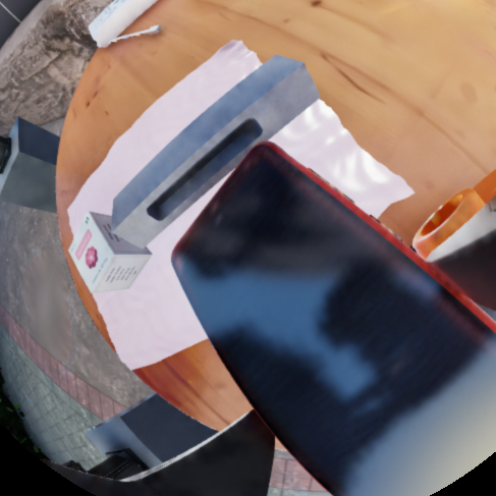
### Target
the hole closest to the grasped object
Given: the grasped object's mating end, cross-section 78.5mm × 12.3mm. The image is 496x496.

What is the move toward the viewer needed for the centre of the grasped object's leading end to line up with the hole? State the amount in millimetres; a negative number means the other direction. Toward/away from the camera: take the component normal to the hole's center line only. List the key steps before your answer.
Leading end at x=216, y=201, hole at x=201, y=172
Gap along the axis ≈ 20.1 mm
Pushed straight in, it lands at x=206, y=179
Its miss has a component of 8.4 px away from the viewer
Scale that way ≈ 1.52 px/mm
Offset = 8.4 / 1.52 = 5.5 mm
=> 5.5
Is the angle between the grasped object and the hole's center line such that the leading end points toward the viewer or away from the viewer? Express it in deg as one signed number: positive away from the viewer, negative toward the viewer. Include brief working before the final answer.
Leading end at x=216, y=201
50 mm back along its center line: x=275, y=280
If it were straight, that would be at x=257, y=287
The difference has a component of 3.3 px away from the viewer
At about 1.22 px/mm, that's 3.3 / 1.22 = 2.7 mm
Its back end leans asin(2.7 / 50) = 3° that way, so its leading end points toward the viewer
=> -3
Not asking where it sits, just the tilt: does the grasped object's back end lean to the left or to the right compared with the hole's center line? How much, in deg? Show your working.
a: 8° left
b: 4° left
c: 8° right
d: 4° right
Leading end at x=216, y=201
50 mm back along its center line: x=275, y=280
If it were straight, that would be at x=257, y=287
The difference has a component of 19.9 px to the right
At about 2.79 px/mm, that's 19.9 / 2.79 = 7.1 mm
Its back end leans asin(7.1 / 50) = 8° that way, so its leading end points to the left
=> c
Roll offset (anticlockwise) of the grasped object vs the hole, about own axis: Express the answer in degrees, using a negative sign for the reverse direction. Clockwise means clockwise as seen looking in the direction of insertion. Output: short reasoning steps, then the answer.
Across its leading end, its midline runs from x=176, y=252 to x=262, y=144
Matched to the hole, that would run from x=168, y=249 to x=268, y=150
So it's rolled about 9° anticlockwise
=> 9
